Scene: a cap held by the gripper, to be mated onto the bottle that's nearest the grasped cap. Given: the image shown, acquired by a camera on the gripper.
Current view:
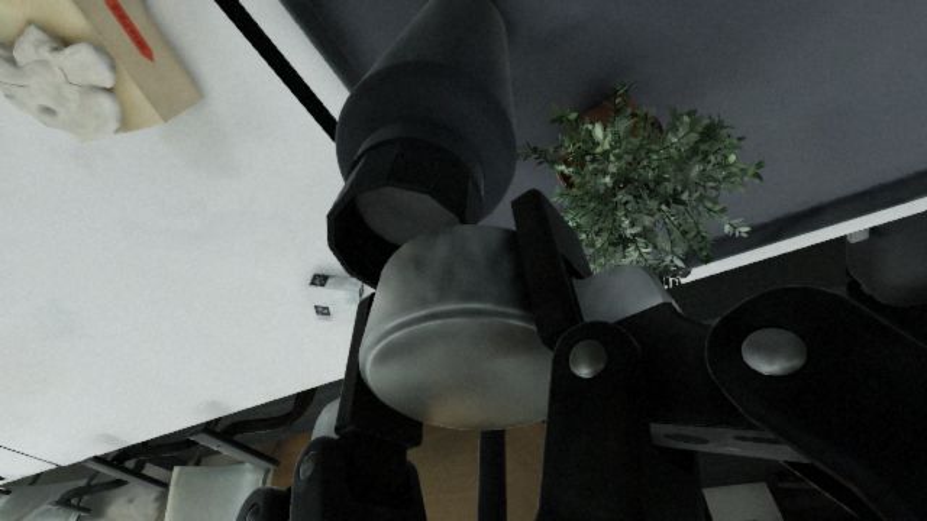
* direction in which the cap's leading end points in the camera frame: [0.05, -0.68, 0.73]
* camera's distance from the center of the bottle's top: 11.2 cm
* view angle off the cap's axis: 48.7°
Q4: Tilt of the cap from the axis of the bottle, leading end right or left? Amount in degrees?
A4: 1.4° left
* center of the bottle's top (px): [401, 246]
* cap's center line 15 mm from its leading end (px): [473, 348]
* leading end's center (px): [474, 299]
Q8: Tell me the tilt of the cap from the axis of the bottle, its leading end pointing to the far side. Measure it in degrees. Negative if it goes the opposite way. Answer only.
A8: -0.5
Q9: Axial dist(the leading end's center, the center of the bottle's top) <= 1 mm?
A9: no
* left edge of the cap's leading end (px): [378, 285]
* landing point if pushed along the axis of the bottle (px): [477, 257]
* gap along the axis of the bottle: 16.6 mm
